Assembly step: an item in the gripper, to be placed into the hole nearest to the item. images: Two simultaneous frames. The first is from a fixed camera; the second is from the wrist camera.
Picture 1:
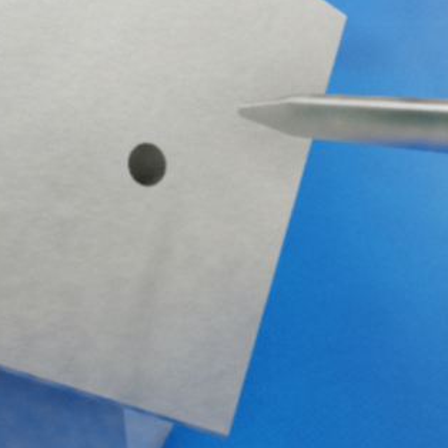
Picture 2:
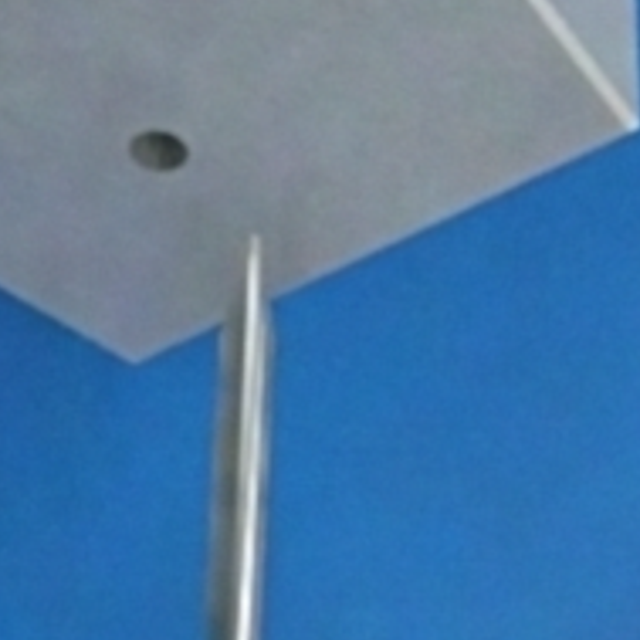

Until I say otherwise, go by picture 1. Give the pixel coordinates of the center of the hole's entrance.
(147, 164)

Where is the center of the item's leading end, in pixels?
(242, 111)

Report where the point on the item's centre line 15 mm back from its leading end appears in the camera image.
(343, 118)

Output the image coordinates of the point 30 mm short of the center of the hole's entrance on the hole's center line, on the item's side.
(318, 136)

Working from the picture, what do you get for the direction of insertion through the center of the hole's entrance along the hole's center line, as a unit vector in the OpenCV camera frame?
[-0.45, 0.04, 0.89]

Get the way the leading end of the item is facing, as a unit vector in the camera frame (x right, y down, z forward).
[-0.51, -0.16, 0.85]

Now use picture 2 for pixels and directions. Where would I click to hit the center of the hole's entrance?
(159, 151)

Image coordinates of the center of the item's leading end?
(252, 238)

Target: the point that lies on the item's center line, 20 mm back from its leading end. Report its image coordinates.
(239, 458)

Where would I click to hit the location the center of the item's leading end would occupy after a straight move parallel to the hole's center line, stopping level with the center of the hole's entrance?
(256, 141)

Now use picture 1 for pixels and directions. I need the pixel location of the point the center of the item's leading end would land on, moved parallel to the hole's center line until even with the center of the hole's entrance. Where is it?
(193, 122)

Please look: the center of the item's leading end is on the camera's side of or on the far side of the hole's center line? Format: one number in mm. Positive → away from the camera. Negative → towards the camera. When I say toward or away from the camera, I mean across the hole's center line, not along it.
8

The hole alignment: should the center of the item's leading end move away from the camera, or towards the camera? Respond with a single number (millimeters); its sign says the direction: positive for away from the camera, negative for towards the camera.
-8

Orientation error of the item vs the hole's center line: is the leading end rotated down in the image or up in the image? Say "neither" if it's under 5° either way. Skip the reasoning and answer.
Up

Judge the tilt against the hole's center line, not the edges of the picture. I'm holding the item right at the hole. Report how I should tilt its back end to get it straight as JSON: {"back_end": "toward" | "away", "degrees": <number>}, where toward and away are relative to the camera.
{"back_end": "toward", "degrees": 2}

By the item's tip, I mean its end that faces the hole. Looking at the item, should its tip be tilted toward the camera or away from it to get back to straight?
away
